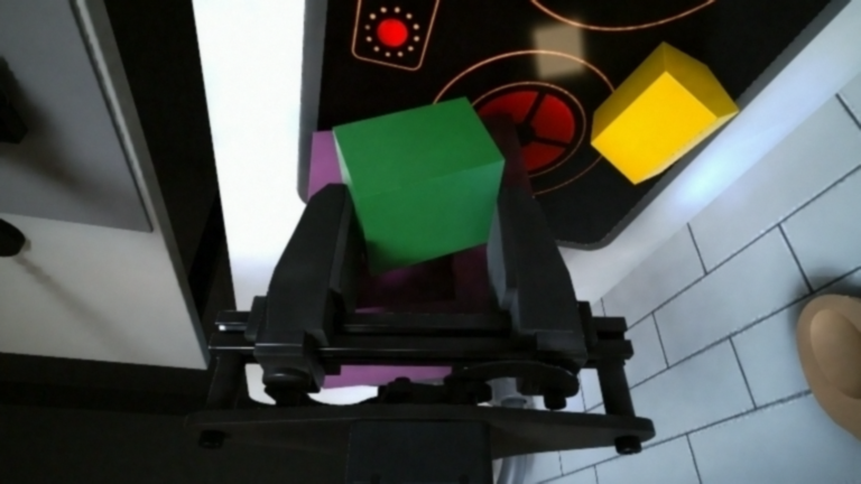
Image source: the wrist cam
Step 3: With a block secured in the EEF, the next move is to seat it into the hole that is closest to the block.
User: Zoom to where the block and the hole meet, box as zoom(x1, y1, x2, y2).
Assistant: zoom(260, 110, 590, 440)
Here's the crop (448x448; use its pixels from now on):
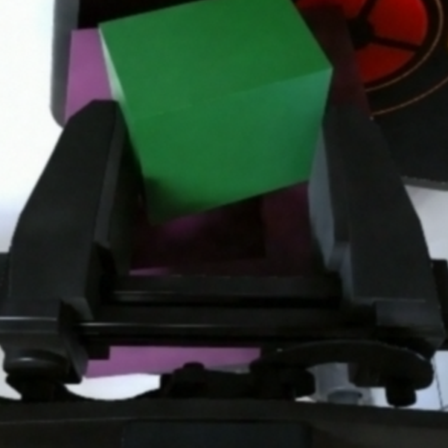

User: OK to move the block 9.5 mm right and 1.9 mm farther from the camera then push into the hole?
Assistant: No. That move goes the wrong way. Swing the block's tail end 4° left, pivoting on its leading end. Twist it 15° clockwise, as seen from its tail end. Move the block 9.5 mm left and 1.9 mm farther from the camera. Then push it straight in.

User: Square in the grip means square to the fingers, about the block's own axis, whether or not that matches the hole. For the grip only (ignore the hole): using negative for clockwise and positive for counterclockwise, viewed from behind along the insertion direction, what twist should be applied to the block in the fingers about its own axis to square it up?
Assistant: -21°

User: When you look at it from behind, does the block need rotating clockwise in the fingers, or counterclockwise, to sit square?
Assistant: clockwise

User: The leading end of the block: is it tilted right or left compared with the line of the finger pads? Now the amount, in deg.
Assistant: 0°

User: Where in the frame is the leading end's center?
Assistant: (213,158)

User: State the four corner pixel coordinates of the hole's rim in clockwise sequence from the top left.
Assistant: (106,175), (258,160), (270,256), (103,273)

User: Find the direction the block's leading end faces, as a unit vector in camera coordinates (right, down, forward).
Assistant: [-0.02, 0.57, 0.82]

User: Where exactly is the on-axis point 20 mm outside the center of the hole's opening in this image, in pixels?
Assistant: (175,170)

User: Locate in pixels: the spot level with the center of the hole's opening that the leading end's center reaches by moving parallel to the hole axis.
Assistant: (220,214)

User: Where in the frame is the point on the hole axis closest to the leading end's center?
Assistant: (173,158)
